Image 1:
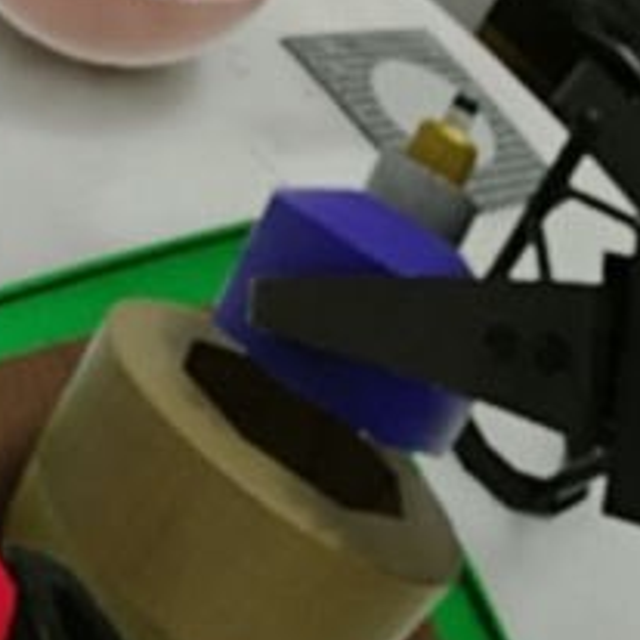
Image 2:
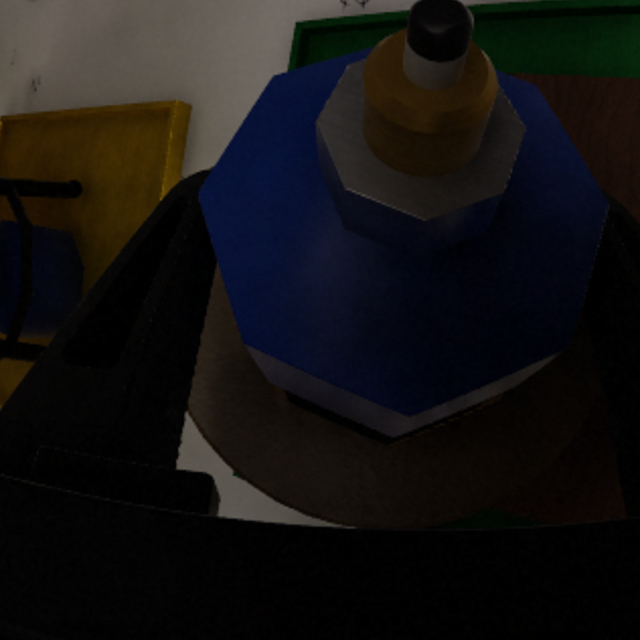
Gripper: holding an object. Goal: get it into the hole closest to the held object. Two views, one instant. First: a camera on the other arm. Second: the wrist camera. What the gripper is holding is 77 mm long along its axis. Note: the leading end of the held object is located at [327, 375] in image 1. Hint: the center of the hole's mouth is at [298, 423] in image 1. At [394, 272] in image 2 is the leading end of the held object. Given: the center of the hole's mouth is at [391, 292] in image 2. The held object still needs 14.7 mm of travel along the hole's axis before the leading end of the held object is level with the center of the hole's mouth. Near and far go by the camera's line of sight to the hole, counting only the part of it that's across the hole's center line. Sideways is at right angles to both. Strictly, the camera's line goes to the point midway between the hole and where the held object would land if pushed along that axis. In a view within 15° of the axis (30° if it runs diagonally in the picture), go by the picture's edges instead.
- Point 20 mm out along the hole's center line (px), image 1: [340, 359]
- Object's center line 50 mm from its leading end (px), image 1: [421, 197]
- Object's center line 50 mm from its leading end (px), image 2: [418, 147]
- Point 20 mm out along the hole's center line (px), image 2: [395, 268]
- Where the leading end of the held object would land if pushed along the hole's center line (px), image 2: [391, 289]
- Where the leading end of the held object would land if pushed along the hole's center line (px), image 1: [296, 421]
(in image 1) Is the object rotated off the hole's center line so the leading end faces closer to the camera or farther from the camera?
Closer
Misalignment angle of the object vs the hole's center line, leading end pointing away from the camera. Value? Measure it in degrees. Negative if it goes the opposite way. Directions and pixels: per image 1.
-2
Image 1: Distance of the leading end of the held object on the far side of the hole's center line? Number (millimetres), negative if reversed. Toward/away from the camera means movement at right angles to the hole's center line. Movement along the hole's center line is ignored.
0.3
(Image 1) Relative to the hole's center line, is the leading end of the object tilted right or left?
Right
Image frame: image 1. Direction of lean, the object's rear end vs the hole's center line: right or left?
Left
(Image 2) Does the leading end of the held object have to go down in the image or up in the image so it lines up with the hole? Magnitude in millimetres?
Down, 0.7 mm
